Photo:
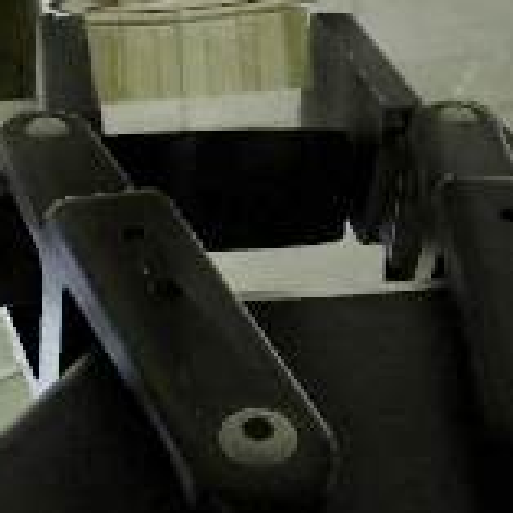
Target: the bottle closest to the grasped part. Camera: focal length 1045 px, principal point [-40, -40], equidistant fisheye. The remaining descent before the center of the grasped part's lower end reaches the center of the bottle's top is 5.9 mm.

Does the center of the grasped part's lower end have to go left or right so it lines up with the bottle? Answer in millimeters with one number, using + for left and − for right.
1.6

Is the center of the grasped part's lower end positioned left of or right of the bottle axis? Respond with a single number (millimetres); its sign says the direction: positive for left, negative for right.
-1.6

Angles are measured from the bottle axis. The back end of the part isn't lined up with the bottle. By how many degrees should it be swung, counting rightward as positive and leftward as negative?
+3.0°

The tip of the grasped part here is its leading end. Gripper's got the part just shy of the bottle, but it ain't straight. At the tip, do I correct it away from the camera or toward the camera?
Toward

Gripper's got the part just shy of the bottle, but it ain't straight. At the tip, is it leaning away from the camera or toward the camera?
Away
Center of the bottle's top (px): [198, 97]
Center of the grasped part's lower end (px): [211, 136]
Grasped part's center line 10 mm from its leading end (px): [212, 203]
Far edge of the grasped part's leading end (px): [210, 141]
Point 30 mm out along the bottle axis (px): [209, 293]
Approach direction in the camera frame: [-0.06, -0.99, 0.16]
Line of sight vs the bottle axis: 89.4°
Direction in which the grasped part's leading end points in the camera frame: [0.01, -0.98, 0.22]
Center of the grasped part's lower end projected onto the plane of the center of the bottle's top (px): [208, 96]
